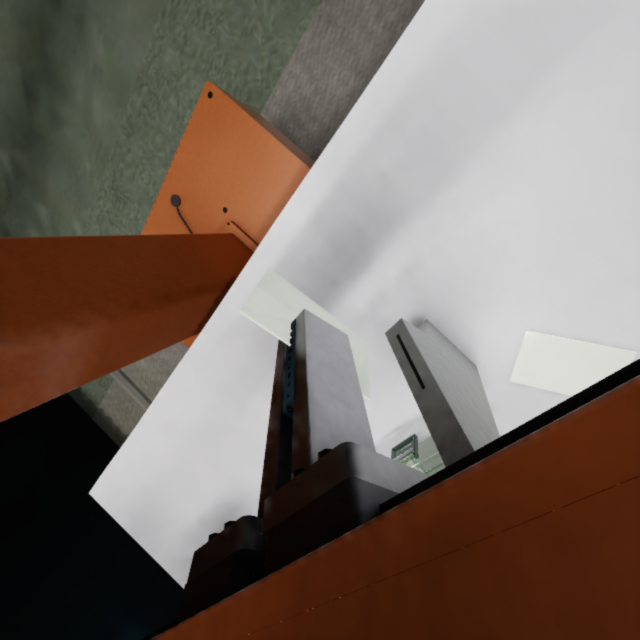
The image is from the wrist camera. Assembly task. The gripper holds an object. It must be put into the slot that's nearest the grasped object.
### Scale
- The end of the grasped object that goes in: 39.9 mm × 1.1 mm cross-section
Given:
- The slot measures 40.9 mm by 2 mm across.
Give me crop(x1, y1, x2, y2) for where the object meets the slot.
crop(260, 290, 530, 560)
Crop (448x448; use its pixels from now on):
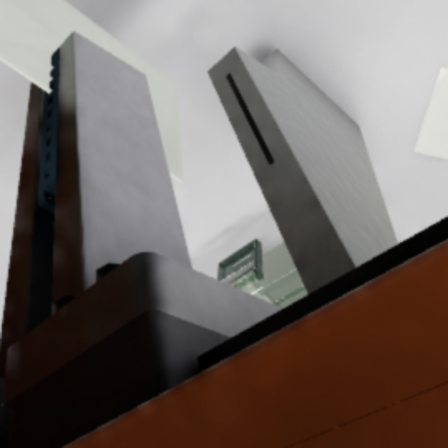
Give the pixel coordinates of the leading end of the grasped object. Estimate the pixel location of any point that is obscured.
x=180, y=130
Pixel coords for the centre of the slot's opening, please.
x=247, y=114
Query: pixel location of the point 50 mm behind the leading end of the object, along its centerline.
x=34, y=23
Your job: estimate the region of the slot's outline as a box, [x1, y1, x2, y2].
[225, 72, 274, 165]
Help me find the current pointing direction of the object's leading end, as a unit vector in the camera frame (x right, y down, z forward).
[0.78, 0.58, 0.24]
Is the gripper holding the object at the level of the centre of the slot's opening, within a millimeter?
no
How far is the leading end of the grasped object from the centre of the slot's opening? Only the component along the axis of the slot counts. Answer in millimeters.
32.9 mm
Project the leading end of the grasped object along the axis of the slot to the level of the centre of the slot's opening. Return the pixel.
x=255, y=167
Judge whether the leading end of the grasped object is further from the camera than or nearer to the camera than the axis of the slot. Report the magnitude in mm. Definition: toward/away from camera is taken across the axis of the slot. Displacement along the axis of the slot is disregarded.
nearer, 13.0 mm
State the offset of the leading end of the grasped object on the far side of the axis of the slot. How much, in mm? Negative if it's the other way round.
-13.0
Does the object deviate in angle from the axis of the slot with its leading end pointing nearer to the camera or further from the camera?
nearer
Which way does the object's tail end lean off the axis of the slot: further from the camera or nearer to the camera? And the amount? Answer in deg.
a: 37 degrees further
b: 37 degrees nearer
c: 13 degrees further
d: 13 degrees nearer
c
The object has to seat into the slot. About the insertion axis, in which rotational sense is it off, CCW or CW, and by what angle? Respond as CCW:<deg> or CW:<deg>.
CW:3
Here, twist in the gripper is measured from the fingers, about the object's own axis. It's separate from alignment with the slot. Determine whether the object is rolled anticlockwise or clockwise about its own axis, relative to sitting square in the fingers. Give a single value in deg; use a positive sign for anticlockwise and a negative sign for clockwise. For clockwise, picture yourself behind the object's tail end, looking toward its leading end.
-2
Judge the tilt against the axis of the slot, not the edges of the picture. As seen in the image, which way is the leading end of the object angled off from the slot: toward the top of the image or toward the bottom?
bottom
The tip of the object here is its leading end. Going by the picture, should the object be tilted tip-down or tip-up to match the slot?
tip-up
